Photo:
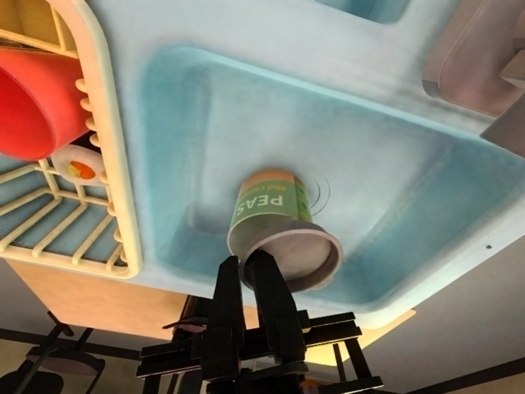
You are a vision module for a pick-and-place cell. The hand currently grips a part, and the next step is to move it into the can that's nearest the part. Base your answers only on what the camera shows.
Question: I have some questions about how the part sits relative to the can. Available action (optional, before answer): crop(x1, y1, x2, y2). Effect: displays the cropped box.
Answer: crop(190, 170, 380, 360)
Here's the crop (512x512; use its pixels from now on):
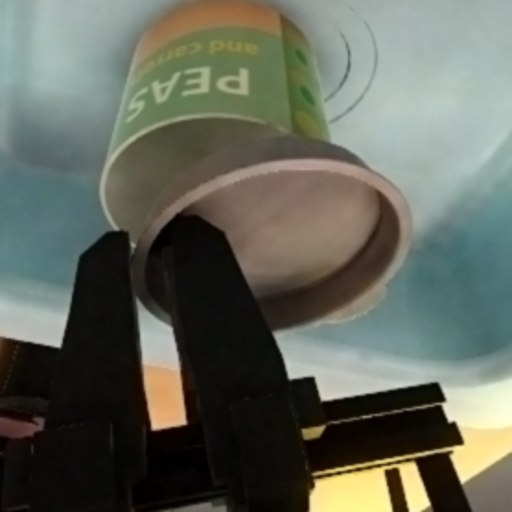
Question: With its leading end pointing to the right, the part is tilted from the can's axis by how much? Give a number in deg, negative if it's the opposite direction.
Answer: -11.3
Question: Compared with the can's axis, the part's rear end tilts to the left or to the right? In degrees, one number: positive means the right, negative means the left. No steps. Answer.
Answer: 11.3
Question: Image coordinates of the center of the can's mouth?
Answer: (218, 204)
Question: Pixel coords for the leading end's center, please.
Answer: (263, 226)
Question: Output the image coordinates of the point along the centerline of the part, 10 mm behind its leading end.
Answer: (273, 260)
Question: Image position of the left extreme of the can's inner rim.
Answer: (104, 202)
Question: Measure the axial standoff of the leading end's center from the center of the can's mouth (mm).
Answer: 8 mm
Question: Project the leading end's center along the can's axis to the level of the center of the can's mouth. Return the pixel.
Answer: (262, 201)
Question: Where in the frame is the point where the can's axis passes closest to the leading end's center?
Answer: (217, 229)
